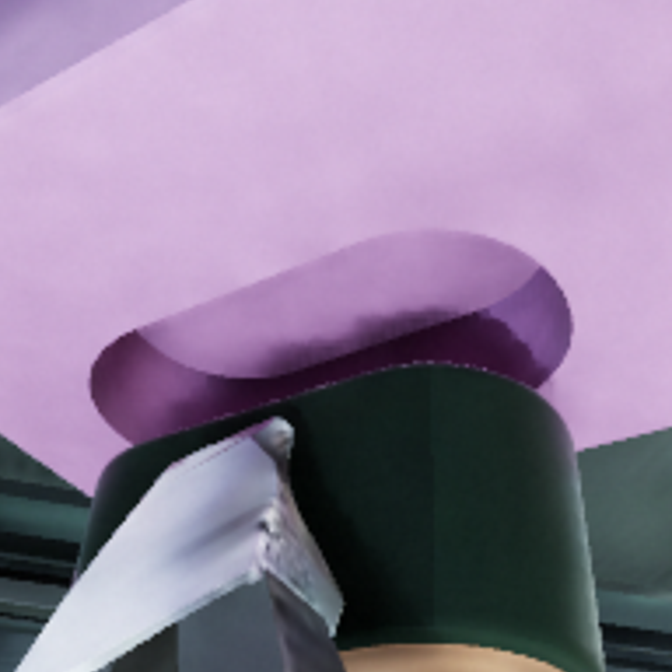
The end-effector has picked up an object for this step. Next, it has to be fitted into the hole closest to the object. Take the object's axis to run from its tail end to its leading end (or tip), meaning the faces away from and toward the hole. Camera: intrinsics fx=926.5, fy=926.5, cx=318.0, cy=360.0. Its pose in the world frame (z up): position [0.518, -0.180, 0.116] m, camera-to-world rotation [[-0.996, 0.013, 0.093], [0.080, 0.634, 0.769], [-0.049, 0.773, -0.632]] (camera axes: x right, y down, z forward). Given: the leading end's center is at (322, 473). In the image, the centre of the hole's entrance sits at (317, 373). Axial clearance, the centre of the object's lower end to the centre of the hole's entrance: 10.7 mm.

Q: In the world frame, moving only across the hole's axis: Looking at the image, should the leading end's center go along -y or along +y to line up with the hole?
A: -y
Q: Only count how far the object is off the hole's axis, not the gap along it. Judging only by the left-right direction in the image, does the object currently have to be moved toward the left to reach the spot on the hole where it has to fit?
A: Yes
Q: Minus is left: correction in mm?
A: -1.4 mm
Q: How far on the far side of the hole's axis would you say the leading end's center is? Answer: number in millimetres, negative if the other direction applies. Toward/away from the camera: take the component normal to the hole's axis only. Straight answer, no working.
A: 8.6
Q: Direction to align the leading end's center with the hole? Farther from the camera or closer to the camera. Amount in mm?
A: Closer, 8.6 mm
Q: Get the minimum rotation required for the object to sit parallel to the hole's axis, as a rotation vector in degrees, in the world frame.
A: [0, -1, 0]
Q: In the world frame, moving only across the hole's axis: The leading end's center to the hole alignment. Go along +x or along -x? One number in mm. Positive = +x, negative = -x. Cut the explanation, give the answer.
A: 0.4
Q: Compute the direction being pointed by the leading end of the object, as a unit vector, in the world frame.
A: [-0.01, -0.01, -1.00]
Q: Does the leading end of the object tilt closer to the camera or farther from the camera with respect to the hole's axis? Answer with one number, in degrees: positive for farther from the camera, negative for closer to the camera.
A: 0
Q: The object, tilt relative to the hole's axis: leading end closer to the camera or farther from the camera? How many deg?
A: 0 degrees
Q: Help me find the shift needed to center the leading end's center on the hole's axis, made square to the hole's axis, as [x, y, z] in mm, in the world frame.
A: [0.4, -8.7, 0.0]
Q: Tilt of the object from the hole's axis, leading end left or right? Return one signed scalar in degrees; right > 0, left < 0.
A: 1
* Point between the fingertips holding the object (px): (346, 521)
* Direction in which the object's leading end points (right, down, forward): [0.06, -0.78, 0.63]
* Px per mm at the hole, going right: 7.2
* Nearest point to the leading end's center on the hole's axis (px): (313, 437)
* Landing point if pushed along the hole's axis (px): (325, 410)
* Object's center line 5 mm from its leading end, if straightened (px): (320, 504)
